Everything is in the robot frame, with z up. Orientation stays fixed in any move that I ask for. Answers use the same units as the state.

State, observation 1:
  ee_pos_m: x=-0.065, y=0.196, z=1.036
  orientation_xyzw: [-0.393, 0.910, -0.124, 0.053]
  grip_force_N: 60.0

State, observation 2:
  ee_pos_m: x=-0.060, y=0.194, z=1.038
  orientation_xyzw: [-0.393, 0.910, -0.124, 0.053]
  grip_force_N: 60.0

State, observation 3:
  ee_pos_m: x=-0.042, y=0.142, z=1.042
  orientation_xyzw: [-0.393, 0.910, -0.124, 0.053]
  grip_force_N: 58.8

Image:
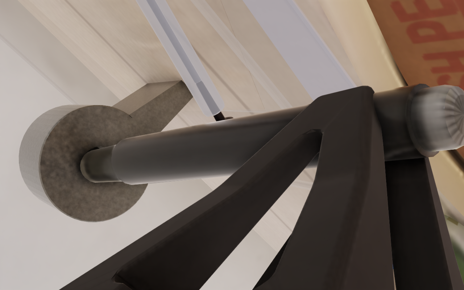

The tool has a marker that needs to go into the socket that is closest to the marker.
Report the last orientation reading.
[-0.393, 0.910, -0.124, 0.053]
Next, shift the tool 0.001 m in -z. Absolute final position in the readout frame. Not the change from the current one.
x=-0.042, y=0.142, z=1.041
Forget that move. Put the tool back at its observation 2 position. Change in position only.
x=-0.018, y=0.052, z=-0.004
